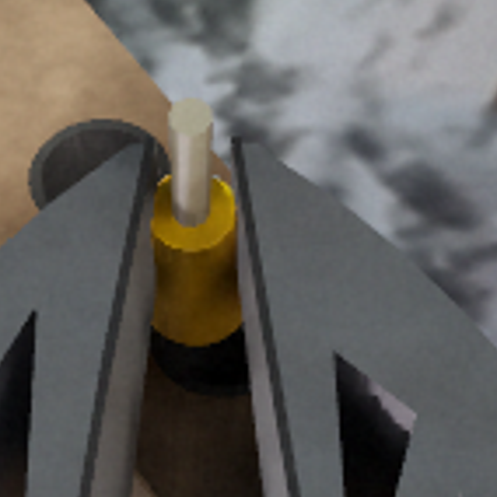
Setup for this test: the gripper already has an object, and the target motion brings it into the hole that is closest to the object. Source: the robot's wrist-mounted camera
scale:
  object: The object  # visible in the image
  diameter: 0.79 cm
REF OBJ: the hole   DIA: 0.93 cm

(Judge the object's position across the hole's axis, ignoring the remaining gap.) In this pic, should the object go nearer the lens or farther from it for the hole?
Nearer
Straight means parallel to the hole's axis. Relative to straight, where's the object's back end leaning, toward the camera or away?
It's leaning toward the camera.
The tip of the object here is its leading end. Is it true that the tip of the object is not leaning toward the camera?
Yes
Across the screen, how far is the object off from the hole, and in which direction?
1.9 mm to the left
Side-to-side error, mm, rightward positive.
-1.9 mm
